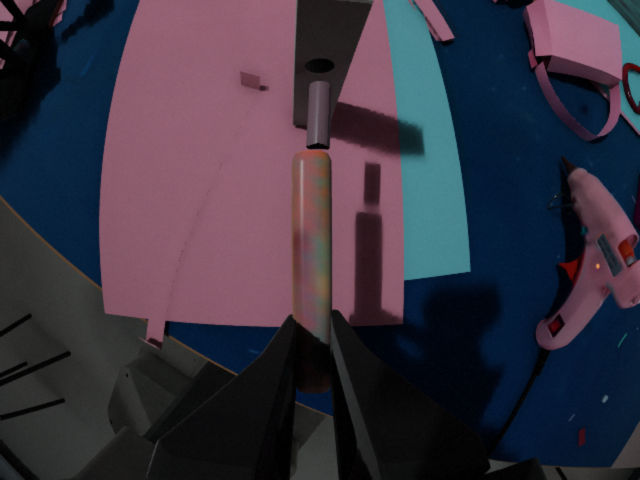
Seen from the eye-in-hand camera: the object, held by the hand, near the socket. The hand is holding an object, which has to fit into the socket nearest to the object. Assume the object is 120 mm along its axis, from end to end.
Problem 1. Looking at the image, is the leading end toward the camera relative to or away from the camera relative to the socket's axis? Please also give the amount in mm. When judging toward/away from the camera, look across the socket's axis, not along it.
2.6 mm toward

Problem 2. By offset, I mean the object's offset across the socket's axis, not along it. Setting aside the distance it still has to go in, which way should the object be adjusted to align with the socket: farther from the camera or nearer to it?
Farther

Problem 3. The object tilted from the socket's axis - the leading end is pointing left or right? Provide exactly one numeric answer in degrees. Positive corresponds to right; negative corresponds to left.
2

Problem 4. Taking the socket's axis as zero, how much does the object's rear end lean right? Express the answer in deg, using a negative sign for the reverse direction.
-2

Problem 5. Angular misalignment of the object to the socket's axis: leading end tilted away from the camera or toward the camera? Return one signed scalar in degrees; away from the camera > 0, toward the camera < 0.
-1
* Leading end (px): [320, 85]
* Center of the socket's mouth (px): [319, 66]
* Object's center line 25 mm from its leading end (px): [320, 144]
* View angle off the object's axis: 63°
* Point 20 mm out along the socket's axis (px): [320, 107]
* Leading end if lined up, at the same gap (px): [320, 88]
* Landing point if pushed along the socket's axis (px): [320, 62]
